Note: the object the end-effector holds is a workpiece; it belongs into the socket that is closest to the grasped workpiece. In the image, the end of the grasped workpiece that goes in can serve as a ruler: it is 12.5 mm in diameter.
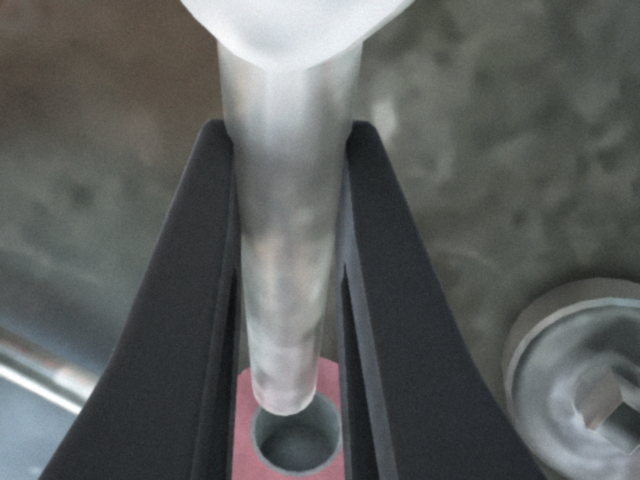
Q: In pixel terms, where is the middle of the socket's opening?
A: [297, 430]

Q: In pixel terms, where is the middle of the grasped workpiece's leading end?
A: [284, 387]

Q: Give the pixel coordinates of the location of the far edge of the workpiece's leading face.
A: [285, 357]

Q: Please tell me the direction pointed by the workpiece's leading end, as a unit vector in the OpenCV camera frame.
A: [-0.05, 0.52, 0.86]

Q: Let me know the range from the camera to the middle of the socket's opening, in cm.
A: 16.5 cm

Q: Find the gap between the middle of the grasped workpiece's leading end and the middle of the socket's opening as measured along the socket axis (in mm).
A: 14 mm

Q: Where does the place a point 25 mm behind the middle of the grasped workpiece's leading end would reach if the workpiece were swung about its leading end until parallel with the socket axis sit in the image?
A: [285, 321]

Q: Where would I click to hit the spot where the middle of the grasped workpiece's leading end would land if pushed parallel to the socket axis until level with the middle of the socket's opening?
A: [283, 418]

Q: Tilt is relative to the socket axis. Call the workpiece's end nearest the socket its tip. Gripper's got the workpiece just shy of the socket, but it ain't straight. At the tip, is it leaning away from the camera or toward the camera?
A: Away

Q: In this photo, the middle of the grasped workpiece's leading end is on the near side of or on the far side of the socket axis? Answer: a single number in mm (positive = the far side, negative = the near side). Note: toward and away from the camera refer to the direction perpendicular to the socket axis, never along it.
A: 3

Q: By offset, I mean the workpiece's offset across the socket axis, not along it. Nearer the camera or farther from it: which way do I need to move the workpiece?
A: Nearer the camera.
